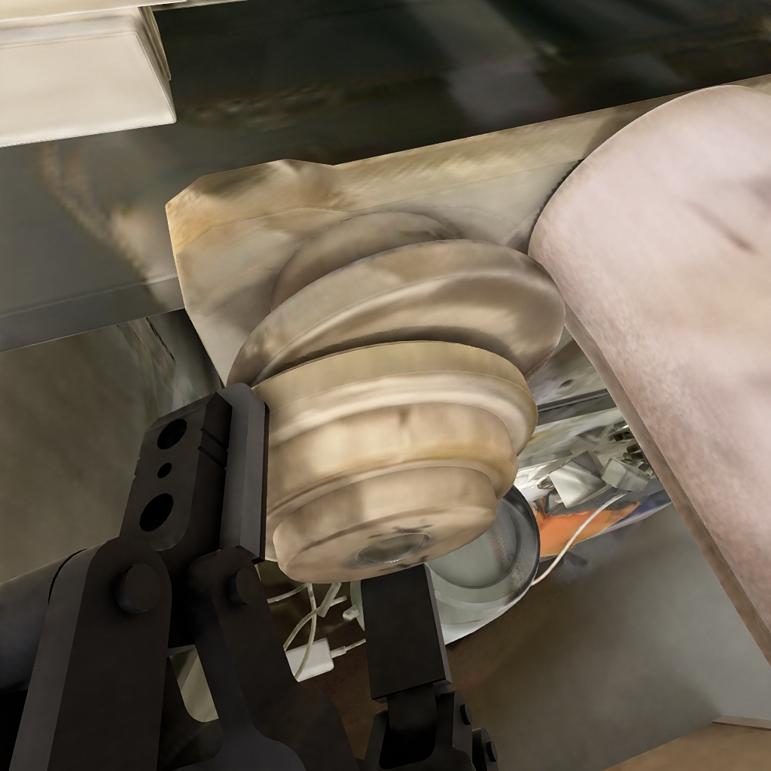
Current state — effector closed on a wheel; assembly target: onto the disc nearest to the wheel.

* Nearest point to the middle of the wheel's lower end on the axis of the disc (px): (411, 408)
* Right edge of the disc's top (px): (564, 335)
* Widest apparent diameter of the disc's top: 348 px
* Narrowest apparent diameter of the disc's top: 155 px
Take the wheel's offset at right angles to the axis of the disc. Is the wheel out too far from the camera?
Yes
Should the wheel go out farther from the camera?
No
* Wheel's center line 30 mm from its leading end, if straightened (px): (398, 541)
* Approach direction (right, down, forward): [-0.31, -0.84, 0.45]
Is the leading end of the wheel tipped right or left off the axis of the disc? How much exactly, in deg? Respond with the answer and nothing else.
Right, 3 deg
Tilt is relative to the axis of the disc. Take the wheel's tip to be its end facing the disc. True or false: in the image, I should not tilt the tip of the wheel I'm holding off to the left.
False
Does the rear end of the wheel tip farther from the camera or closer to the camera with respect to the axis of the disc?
Closer
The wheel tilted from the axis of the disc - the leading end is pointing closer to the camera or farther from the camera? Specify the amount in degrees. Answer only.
Farther, 4 deg
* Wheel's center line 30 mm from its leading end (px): (391, 541)
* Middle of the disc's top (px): (405, 392)
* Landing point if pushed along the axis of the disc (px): (360, 425)
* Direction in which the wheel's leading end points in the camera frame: [-0.24, -0.82, 0.51]
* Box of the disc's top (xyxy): [234, 274, 565, 467]
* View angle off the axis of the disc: 65 deg
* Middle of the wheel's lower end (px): (366, 441)
